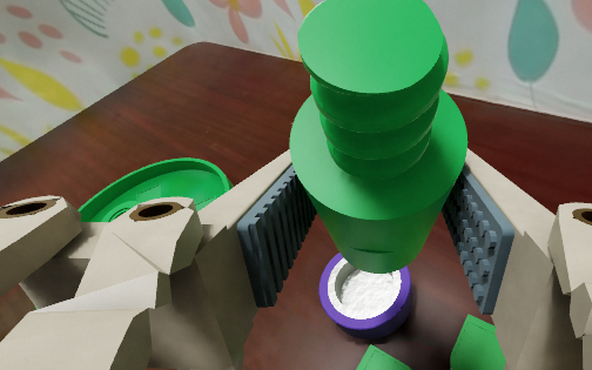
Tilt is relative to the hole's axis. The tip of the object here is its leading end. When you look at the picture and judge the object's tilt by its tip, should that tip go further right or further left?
The tip should go further right.
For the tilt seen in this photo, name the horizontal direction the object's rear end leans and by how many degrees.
Right, 2°
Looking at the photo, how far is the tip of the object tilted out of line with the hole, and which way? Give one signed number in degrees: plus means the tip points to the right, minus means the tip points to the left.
-2°
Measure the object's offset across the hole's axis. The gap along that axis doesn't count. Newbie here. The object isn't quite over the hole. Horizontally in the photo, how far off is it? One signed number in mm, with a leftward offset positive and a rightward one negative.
-19.2 mm
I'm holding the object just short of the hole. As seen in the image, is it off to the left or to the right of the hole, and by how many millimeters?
To the right, 19.2 mm
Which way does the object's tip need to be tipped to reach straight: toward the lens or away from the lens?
Toward the lens, by 18°.
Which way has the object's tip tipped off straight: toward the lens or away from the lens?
Away from the lens, by 18°.
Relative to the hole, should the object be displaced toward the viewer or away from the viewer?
Away from the viewer
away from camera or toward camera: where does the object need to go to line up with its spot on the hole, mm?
away from camera, 21.7 mm
